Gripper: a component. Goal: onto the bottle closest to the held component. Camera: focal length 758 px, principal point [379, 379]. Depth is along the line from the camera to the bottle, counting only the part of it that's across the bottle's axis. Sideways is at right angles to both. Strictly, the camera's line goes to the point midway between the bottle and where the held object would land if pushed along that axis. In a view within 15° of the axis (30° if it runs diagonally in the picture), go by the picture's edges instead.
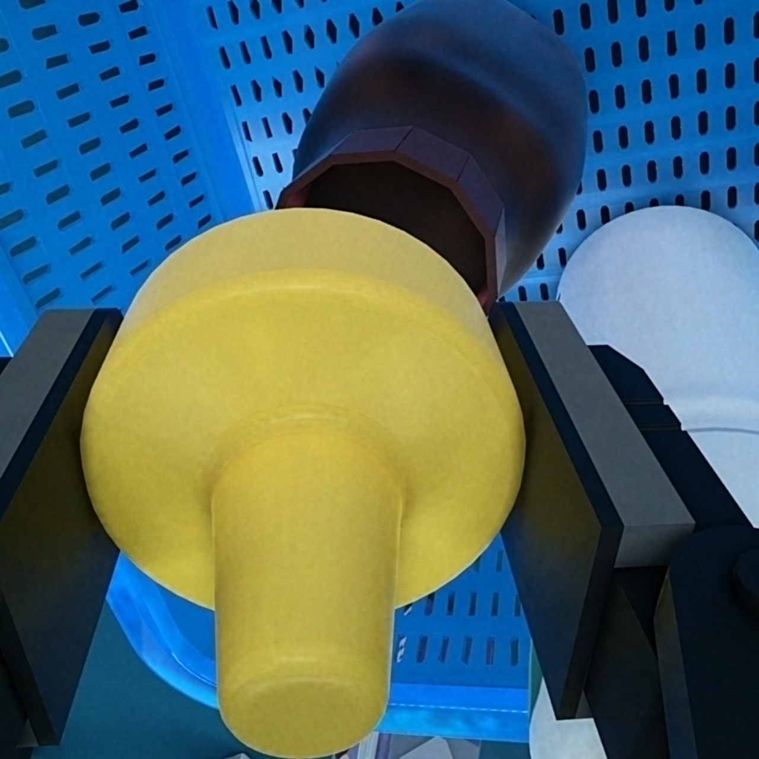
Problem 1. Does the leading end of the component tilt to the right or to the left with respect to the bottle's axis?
Left

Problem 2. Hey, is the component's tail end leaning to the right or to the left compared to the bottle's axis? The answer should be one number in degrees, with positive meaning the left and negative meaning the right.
-15
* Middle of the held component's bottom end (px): [309, 387]
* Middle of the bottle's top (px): [377, 271]
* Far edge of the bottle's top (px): [327, 358]
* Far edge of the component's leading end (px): [241, 515]
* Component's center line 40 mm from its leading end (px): [303, 720]
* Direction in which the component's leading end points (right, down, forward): [-0.07, -0.54, 0.84]
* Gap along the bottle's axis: 32.4 mm
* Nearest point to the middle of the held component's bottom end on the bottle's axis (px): [310, 386]
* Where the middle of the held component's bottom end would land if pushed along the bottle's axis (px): [377, 271]
